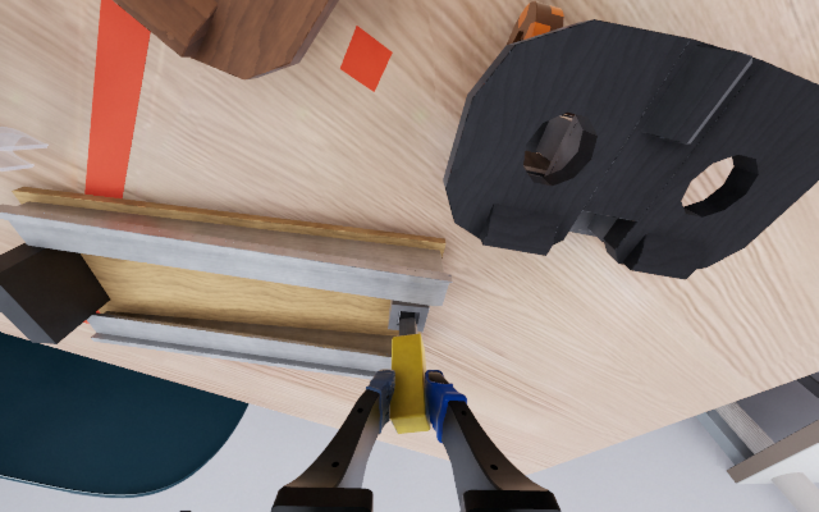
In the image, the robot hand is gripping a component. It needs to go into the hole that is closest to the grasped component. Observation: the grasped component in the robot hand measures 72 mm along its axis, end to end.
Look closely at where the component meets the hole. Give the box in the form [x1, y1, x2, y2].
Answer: [340, 280, 470, 410]
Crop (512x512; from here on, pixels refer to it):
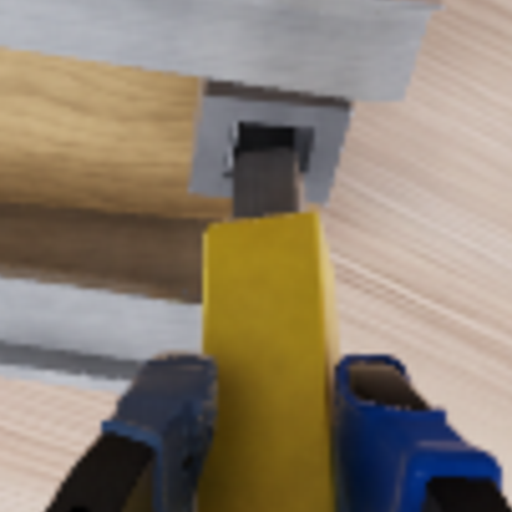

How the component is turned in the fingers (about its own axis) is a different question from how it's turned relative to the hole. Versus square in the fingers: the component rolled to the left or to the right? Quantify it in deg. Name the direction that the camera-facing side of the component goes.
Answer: Can't tell exactly from this view: somewhere between 32° left and 3° left. I'd look again from closer, or from another side.

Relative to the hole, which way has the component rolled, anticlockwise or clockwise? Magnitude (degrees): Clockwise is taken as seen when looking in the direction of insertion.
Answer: Unclear from this view: somewhere between 11° anticlockwise and 39° anticlockwise. A closer look or another angle would help.

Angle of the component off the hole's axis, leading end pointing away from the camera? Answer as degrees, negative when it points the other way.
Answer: 0
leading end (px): [269, 166]
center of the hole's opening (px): [268, 153]
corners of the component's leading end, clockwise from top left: [235, 151], [292, 143], [301, 180], [246, 188]
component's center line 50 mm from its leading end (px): [274, 421]
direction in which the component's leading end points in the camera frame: [-0.02, -0.59, 0.81]
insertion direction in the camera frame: [-0.01, -0.59, 0.81]
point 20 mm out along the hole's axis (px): [269, 240]
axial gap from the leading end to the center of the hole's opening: 0.3 cm
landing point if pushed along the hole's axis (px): [268, 154]
